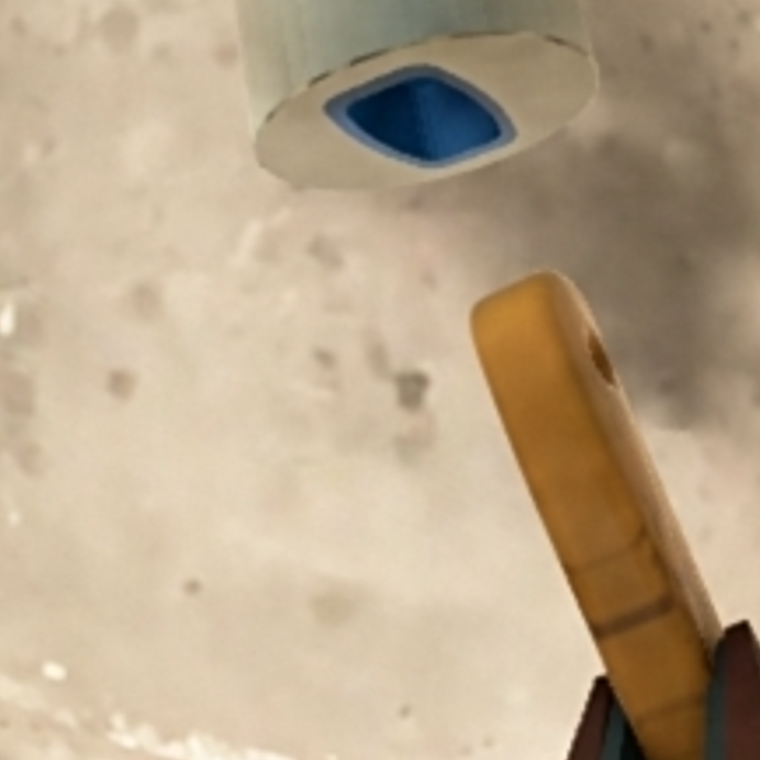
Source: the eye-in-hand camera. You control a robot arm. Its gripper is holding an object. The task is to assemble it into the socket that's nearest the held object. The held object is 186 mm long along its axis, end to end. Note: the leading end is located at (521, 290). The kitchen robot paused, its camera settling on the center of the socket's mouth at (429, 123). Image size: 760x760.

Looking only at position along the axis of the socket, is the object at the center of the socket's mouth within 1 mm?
No
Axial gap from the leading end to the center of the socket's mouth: 33.7 mm
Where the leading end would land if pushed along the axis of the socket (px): (476, 113)
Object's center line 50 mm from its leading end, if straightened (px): (598, 573)
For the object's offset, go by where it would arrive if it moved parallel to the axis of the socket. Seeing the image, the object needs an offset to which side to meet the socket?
The left
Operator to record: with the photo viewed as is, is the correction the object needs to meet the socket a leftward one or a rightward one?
Leftward
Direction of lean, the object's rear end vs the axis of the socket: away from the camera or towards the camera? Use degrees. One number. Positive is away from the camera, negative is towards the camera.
-8
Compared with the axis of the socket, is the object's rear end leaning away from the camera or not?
No
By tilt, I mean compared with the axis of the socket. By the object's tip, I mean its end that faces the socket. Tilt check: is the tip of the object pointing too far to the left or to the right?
left
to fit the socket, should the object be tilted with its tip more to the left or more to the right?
right
